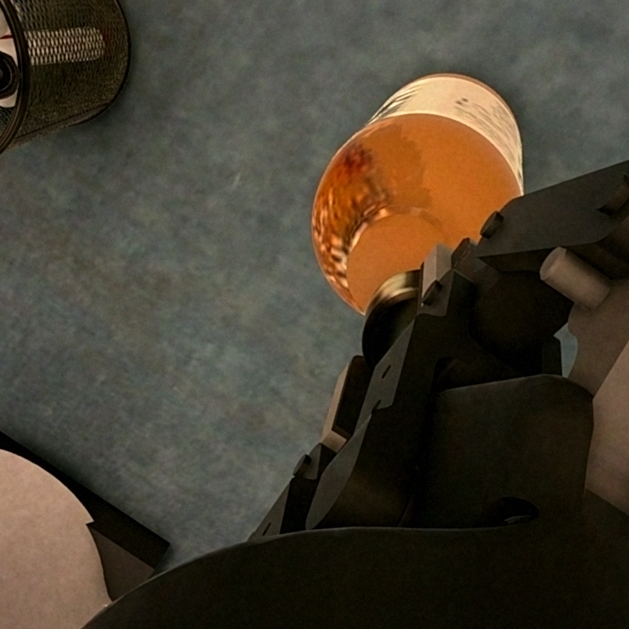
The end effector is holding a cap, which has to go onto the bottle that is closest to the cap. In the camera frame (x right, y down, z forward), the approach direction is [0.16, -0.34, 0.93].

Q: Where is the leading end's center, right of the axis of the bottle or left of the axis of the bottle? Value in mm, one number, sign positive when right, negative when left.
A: 10.2
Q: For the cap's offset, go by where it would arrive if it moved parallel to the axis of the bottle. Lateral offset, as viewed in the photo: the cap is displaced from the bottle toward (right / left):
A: Right
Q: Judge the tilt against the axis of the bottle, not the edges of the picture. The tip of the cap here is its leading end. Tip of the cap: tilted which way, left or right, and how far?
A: 7° to the left
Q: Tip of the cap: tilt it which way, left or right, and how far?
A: 7° to the right
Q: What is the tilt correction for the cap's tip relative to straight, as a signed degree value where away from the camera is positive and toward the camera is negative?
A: -2°
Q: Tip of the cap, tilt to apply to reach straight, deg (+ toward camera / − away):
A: 2°
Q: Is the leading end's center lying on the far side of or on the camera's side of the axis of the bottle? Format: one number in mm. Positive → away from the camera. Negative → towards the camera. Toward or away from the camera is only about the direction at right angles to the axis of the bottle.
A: 9.0
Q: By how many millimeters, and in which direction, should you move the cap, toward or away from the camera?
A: 9.0 mm toward the camera
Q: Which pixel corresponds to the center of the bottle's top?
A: (395, 276)
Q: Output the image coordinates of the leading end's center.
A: (423, 323)
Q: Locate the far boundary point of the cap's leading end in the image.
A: (407, 375)
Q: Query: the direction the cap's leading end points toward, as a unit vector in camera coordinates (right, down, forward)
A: [0.04, -0.34, 0.94]
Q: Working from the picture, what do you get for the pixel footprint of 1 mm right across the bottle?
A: 4.0
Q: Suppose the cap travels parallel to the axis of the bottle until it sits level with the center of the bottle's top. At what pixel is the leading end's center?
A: (424, 320)
